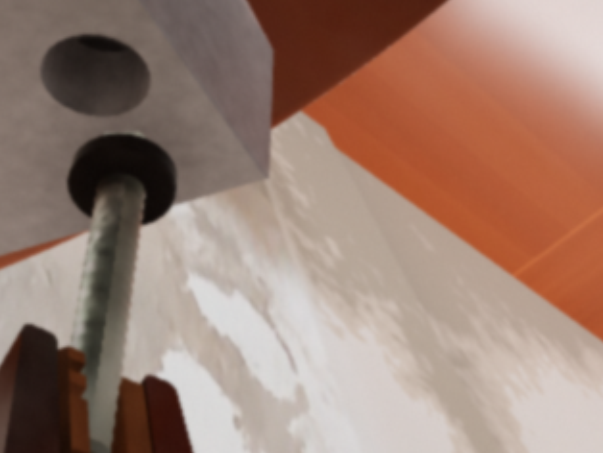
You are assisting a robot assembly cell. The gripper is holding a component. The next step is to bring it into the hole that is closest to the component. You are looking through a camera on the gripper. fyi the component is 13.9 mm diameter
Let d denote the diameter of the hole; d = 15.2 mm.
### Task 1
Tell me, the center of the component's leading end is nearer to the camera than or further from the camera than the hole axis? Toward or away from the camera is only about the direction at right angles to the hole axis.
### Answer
Further
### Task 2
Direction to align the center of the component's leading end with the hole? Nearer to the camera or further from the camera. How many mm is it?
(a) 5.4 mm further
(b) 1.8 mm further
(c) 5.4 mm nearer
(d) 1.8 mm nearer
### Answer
d
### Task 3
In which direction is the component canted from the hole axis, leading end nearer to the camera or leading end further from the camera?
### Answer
Further
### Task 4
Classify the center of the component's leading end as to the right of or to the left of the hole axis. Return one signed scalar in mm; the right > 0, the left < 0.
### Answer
5.9
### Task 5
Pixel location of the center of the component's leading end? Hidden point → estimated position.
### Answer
[126, 154]
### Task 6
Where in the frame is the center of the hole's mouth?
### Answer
[95, 77]
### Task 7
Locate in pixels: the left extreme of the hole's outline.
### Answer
[40, 67]
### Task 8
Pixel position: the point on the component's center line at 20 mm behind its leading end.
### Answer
[109, 267]
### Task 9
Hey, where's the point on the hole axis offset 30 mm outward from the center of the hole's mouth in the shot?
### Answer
[61, 250]
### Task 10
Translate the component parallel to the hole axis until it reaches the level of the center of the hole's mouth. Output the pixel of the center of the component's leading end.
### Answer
[135, 93]
